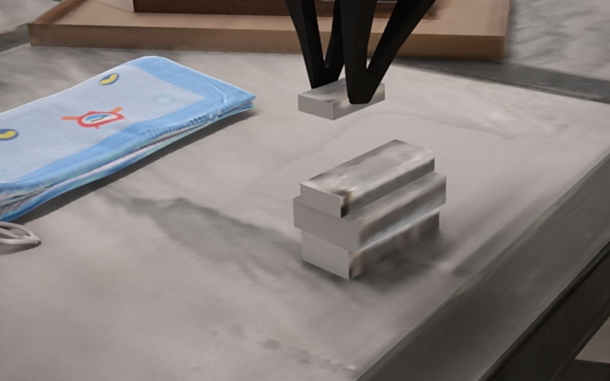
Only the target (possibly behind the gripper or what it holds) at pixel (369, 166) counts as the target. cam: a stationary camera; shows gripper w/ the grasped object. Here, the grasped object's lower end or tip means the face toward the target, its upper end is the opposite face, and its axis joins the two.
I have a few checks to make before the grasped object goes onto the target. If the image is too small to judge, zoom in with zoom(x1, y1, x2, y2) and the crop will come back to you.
zoom(170, 0, 490, 320)
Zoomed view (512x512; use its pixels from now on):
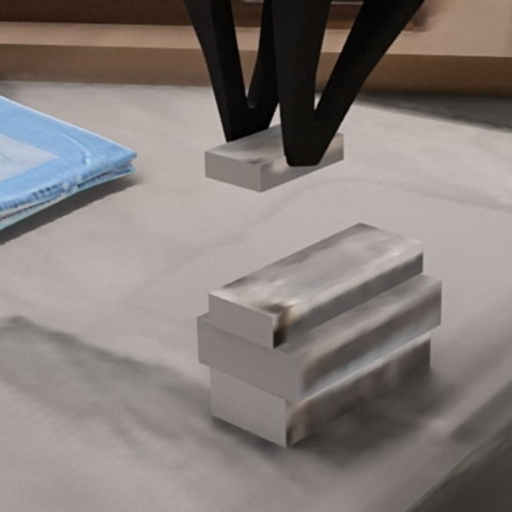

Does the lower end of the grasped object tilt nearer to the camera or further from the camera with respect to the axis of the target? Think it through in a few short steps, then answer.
If it were straight, the grasped object would be seen about 69° from end-on
It's seen about 71° from end-on
Its upper end leans 71 - 69 = 2° further from the camera, so its lower end points nearer to the camera
Final answer: nearer

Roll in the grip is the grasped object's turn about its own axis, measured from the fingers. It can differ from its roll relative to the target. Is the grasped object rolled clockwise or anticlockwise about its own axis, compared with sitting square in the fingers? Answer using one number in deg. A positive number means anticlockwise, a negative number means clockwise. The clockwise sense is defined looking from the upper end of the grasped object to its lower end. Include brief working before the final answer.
Across its lower end, its midline runs from (248, 160) to (303, 175)
Square in the fingers, that would run from (248, 160) to (302, 175)
So it's rolled about 1° anticlockwise
Final answer: 1

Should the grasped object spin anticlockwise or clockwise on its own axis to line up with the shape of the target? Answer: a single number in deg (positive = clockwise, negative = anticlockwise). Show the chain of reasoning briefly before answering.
Across its lower end, its midline runs from (248, 160) to (303, 175)
Matched to the target, that would run from (248, 160) to (302, 176)
So it's rolled about 1° anticlockwise
Final answer: 1

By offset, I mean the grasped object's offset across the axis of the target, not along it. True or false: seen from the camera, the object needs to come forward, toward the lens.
True

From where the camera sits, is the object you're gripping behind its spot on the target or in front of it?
Behind

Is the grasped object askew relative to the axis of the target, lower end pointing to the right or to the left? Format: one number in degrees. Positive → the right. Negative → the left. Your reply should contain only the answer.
-1
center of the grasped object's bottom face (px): (275, 168)
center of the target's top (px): (318, 266)
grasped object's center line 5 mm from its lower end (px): (275, 154)
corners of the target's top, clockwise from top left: (207, 293), (360, 221), (424, 242), (272, 317)
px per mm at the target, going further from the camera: 1.2

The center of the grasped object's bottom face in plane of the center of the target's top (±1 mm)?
no
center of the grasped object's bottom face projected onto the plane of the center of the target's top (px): (277, 260)
